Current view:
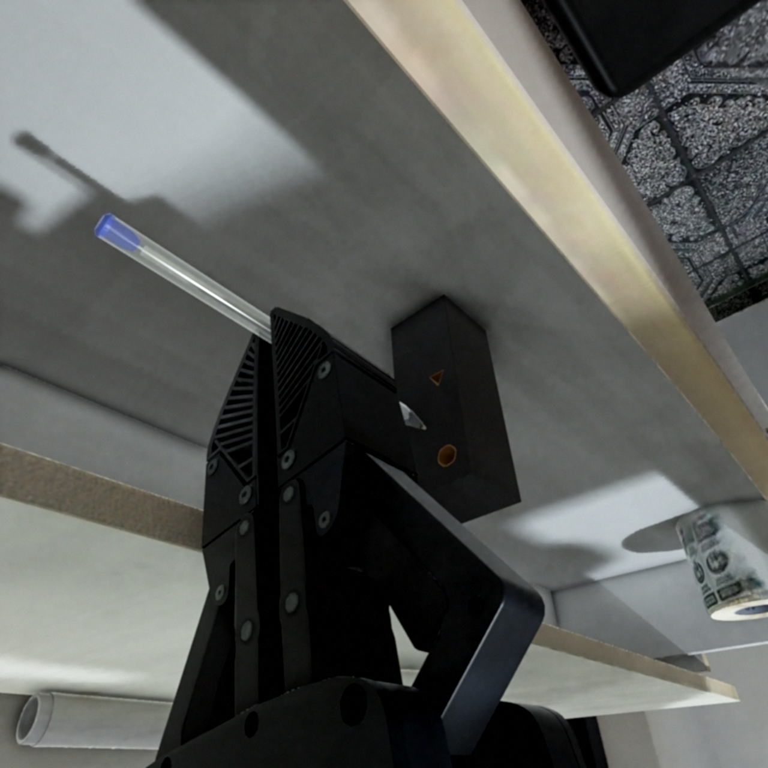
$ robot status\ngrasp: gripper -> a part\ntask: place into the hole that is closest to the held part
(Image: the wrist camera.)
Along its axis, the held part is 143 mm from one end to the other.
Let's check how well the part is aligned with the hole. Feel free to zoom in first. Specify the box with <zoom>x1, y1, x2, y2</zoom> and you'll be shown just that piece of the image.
<zoom>390, 390, 490, 490</zoom>
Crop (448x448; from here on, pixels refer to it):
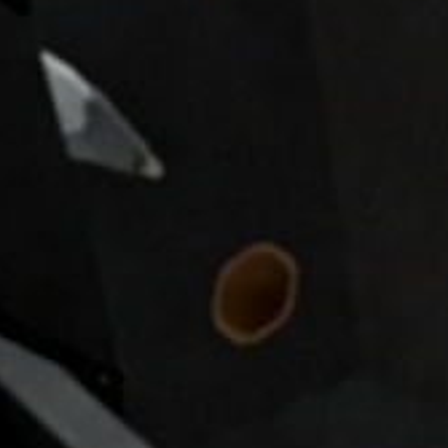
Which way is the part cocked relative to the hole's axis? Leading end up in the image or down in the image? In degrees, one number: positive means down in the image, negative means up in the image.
1
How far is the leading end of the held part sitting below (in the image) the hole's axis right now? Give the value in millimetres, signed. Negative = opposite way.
-5.4
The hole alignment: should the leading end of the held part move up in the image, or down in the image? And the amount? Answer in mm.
down, 5.4 mm
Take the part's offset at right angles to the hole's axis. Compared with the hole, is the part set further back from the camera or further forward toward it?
Further back
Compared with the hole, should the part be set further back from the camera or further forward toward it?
Further forward
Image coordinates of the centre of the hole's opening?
(254, 293)
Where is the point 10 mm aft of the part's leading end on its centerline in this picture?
(91, 129)
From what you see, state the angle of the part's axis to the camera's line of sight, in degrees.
48°
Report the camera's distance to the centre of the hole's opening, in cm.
24.4 cm
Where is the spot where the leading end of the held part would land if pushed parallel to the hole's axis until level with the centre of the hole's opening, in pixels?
(246, 225)
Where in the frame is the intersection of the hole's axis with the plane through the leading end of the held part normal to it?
(164, 241)
